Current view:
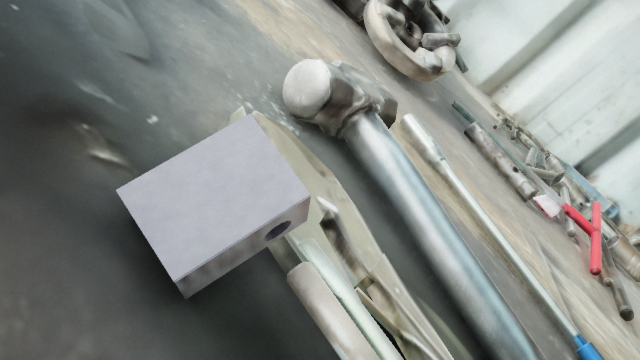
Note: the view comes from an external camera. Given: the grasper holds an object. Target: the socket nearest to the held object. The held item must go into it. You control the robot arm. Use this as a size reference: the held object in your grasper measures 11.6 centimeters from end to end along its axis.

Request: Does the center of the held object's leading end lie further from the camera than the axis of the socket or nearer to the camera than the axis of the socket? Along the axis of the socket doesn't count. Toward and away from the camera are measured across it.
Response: further

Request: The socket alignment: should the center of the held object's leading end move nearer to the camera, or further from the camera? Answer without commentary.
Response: nearer

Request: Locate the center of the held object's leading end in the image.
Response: (296, 268)

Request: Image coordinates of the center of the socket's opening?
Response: (277, 231)

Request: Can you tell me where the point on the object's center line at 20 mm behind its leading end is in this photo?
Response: (331, 318)

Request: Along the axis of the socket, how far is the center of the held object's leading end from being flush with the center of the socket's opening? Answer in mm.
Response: 12 mm

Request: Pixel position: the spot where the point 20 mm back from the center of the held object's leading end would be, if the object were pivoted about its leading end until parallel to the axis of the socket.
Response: (331, 318)

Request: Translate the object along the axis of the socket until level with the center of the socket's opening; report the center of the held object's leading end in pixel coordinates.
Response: (275, 239)

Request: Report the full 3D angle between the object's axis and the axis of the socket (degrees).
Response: 0.4
